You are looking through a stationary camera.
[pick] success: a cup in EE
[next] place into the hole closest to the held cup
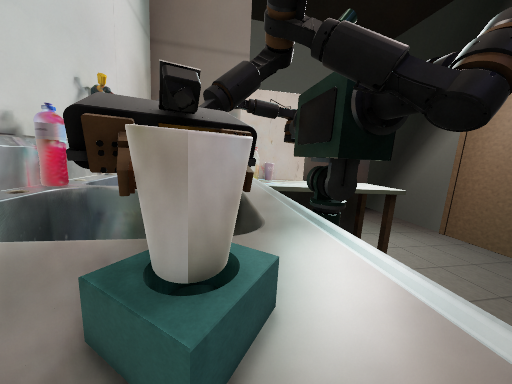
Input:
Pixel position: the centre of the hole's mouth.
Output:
(194, 265)
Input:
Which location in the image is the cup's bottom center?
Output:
(191, 259)
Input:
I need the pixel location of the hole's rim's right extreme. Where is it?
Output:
(238, 260)
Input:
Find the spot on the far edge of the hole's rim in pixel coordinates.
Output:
(194, 246)
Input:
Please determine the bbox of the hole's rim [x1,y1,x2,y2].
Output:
[142, 245, 239, 295]
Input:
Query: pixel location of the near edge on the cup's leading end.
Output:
(191, 284)
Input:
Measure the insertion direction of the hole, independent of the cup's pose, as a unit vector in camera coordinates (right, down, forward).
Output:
[-0.05, 0.98, 0.17]
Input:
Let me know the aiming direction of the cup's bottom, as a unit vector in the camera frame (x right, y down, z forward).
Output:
[-0.10, 0.96, 0.26]
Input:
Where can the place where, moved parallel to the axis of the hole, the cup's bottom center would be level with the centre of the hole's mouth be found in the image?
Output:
(191, 266)
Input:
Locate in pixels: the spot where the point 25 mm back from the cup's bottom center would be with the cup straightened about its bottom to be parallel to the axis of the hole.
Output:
(191, 220)
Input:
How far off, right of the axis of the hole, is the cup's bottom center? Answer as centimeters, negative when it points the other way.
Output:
-0.15
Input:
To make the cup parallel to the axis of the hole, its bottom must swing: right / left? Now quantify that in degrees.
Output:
1° right
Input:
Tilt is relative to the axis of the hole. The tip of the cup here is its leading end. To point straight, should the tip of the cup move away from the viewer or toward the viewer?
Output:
toward
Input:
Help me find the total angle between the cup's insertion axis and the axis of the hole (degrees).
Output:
6
